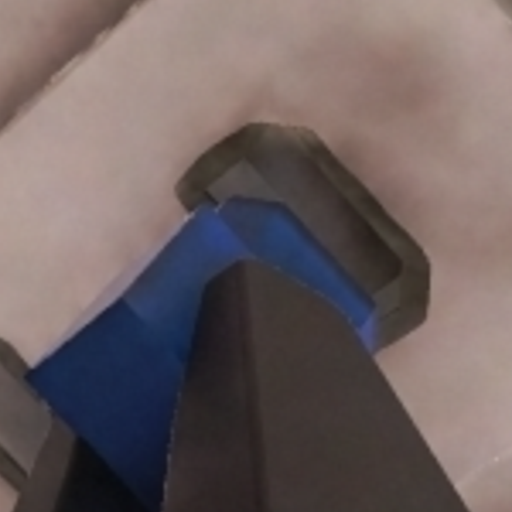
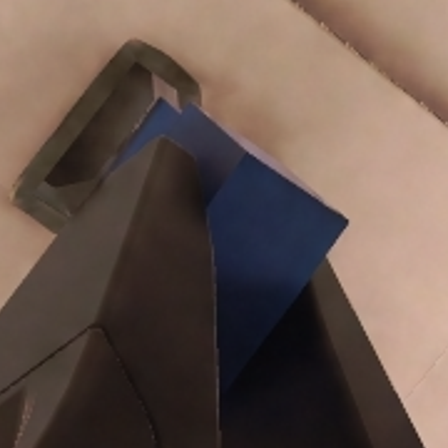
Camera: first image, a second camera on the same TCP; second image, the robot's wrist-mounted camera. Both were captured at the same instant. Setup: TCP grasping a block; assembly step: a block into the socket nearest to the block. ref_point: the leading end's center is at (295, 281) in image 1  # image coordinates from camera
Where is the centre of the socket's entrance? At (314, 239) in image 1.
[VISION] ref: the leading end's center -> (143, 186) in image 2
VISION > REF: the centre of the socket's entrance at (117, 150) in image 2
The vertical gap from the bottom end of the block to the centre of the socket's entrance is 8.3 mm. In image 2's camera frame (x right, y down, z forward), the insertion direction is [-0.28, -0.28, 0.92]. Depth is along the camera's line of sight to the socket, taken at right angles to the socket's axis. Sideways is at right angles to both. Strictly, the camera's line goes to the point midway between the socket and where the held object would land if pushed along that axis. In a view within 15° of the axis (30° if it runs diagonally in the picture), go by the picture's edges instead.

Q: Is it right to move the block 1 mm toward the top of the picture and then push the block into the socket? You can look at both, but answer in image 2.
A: No. Swing the block's rear end 2° right and 5° toward the bottom of the picture, pivoting on its leading end. Then make that move, and guide it straight in.
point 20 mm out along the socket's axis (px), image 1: (246, 351)
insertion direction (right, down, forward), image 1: [0.35, -0.48, 0.80]
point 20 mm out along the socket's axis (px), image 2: (179, 231)
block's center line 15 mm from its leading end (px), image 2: (188, 240)
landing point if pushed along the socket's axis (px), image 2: (119, 155)
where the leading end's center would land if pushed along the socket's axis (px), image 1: (321, 238)
